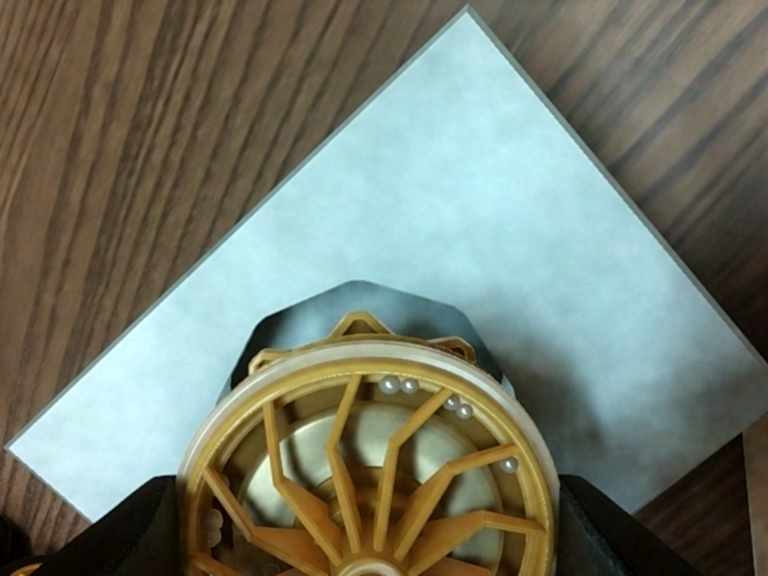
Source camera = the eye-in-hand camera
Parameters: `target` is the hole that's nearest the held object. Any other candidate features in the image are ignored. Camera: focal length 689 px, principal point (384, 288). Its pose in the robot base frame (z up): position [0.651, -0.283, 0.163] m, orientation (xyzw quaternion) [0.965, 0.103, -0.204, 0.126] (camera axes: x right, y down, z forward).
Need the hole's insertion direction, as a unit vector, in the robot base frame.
[-0.42, -0.06, -0.90]

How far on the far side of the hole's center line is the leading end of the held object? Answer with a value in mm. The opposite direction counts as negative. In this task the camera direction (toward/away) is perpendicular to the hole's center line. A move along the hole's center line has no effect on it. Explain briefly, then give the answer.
Leading end at (368, 463), hole at (366, 426)
Gap along the axis ≈ 7.2 mm
Pushed straight in, it lands at (368, 443)
Its miss has a component of 16.9 px away from the camera
Scale that way ≈ 5.36 px/mm
Offset = 16.9 / 5.36 = 3.2 mm
Answer: +3.2

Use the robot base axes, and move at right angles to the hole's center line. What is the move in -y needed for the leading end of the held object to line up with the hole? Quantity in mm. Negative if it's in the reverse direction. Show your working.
Move right ≈ -0.5 mm, along [0.90, 0.11, -0.43]
Move away from the camera ≈ -3.1 mm, along [0.12, -0.99, 0.00]
y: -0.5 × 0.11 + -3.1 × -0.99 = 3.0 mm
Answer: -3.0

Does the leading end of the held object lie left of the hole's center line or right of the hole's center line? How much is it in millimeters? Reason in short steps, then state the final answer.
Leading end at (368, 463), hole at (366, 426)
Gap along the axis ≈ 7.2 mm
Pushed straight in, it lands at (368, 443)
Its miss has a component of 3.1 px right
Scale that way ≈ 5.81 px/mm
Offset = 3.1 / 5.81 = 0.5 mm
Answer: 0.5 mm right

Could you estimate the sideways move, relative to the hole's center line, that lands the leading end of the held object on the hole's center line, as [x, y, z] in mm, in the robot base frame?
[-0.9, 3.1, 0.2]

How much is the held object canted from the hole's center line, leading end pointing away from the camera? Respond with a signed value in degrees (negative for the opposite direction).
+5

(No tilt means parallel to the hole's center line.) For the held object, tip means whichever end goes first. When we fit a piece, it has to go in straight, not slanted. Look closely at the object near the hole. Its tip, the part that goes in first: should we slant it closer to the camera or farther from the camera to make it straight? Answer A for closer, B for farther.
A
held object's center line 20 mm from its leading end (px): (366, 524)
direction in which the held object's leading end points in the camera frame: [-0.02, -0.15, 0.99]
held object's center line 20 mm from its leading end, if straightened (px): (365, 535)
